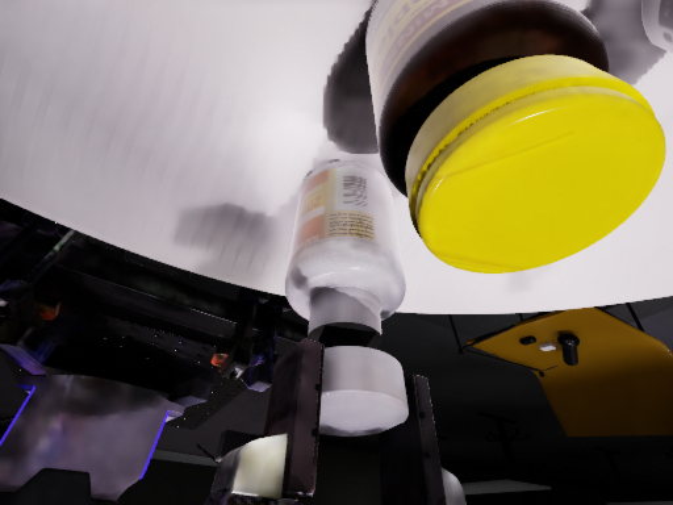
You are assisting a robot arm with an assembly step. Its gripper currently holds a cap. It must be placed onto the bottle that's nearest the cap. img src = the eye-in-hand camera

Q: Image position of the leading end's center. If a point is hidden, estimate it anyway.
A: (347, 374)
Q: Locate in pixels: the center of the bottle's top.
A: (344, 340)
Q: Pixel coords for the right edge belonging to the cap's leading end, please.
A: (402, 374)
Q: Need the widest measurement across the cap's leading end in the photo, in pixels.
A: 108 px
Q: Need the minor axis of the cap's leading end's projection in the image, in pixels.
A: 51 px
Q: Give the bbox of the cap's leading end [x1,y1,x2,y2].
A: [293, 345, 402, 396]
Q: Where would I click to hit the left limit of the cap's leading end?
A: (293, 374)
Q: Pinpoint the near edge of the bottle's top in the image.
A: (344, 321)
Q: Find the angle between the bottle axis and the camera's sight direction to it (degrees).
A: 64 degrees
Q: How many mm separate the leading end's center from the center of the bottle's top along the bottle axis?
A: 16 mm
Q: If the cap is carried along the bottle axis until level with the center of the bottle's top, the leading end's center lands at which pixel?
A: (347, 332)
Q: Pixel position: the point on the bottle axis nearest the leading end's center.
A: (344, 381)
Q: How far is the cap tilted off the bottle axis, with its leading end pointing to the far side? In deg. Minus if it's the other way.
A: +5
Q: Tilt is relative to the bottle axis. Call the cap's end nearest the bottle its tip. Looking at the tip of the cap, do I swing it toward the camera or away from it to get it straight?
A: Toward
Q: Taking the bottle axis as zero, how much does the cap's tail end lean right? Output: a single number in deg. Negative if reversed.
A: +1
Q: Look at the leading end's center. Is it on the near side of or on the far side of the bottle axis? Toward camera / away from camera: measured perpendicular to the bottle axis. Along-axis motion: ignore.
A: near side
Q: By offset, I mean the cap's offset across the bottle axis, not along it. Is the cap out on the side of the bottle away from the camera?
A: No
